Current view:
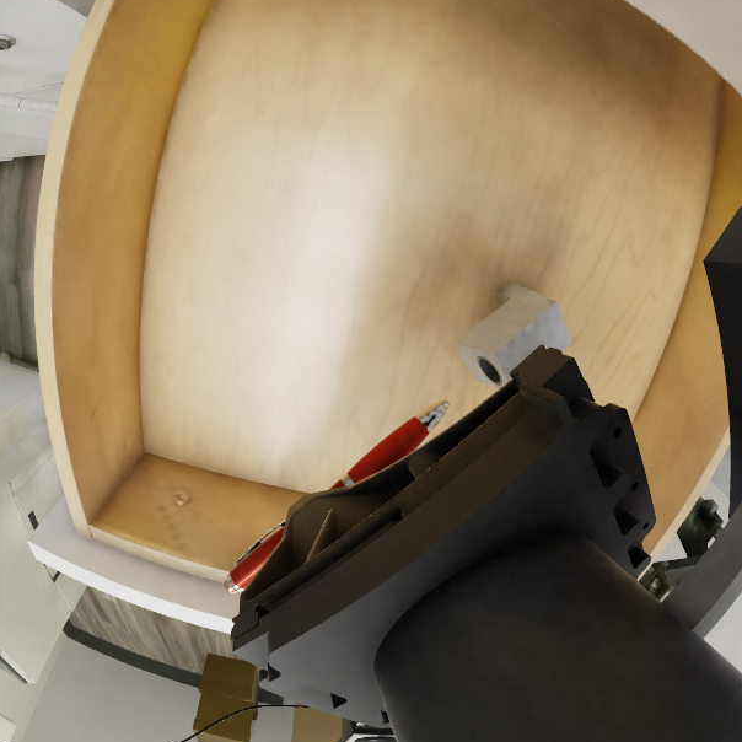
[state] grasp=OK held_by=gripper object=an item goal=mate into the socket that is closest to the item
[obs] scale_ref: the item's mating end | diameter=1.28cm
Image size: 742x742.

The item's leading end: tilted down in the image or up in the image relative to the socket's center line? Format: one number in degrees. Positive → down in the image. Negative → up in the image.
-3.0
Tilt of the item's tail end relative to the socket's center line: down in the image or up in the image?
Down
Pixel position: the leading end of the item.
[447, 401]
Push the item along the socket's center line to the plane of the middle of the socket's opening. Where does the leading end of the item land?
[485, 370]
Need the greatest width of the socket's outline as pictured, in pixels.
30
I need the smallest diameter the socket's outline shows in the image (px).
11
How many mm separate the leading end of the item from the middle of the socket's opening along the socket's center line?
23.3 mm
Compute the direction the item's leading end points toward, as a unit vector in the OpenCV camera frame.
[0.75, -0.65, 0.14]
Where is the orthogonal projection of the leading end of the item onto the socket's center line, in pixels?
[450, 403]
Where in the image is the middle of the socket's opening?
[489, 371]
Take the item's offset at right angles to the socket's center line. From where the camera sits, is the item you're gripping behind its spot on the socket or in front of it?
Behind
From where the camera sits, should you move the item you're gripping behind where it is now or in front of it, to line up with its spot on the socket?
In front
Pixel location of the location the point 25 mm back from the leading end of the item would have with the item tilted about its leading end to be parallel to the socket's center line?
[403, 437]
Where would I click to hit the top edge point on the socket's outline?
[479, 359]
